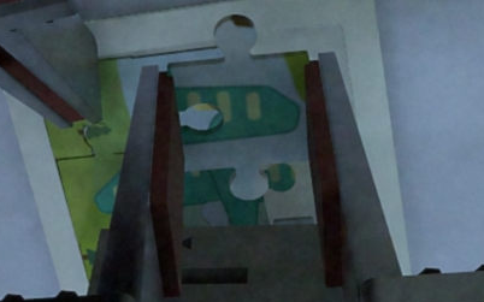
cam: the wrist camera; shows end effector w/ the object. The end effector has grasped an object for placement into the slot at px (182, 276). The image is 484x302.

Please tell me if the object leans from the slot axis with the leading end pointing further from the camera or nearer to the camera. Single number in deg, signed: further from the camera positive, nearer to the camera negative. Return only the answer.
1

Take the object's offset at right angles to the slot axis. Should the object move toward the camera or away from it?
away

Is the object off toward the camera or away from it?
toward

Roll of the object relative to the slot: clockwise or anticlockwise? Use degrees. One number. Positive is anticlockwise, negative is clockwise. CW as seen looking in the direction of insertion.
6

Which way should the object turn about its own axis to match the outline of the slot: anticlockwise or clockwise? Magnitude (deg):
Clockwise, 6°

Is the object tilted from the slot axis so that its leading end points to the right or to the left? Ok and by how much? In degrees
Left, 1°

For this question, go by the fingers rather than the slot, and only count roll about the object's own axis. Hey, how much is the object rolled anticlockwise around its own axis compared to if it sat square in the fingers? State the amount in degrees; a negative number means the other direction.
1
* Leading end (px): x=250, y=196
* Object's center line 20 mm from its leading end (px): x=243, y=129
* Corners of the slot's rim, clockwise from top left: x=119, y=269, x=248, y=267, x=247, y=283, x=116, y=285
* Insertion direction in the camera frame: [0.12, 0.78, 0.61]
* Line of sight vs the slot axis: 42°
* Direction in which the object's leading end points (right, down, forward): [0.10, 0.78, 0.62]

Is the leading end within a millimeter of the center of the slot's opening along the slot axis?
No
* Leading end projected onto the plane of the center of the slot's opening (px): x=259, y=275
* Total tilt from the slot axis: 1°
